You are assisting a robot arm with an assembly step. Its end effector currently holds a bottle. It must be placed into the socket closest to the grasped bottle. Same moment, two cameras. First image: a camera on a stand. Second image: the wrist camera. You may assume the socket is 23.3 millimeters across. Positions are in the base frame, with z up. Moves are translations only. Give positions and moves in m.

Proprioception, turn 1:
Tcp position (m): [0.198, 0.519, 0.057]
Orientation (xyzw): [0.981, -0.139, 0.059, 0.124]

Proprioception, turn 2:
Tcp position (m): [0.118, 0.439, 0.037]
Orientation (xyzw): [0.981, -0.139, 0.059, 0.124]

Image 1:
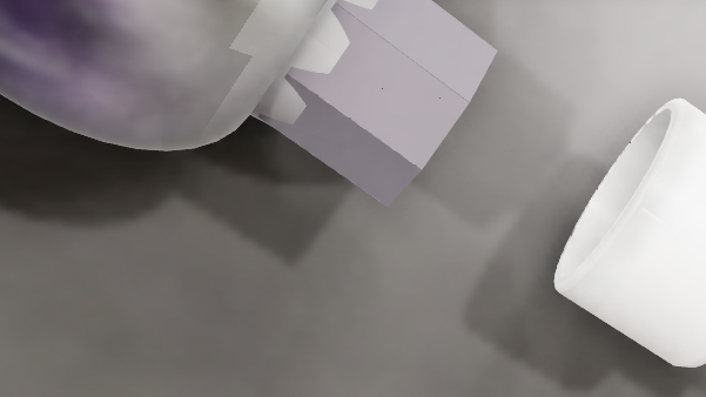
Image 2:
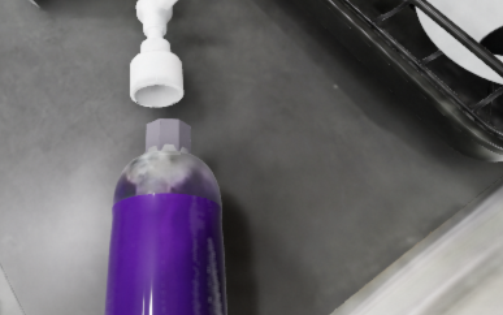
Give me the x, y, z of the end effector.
[0.118, 0.439, 0.037]
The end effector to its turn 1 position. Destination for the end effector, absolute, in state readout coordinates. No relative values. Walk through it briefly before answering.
Now at [0.118, 0.439, 0.037]
Move by [0.080, 0.080, 0.020]
x: 0.118 + 0.080 = 0.198
y: 0.439 + 0.080 = 0.519
z: 0.037 + 0.020 = 0.057
=> [0.198, 0.519, 0.057]
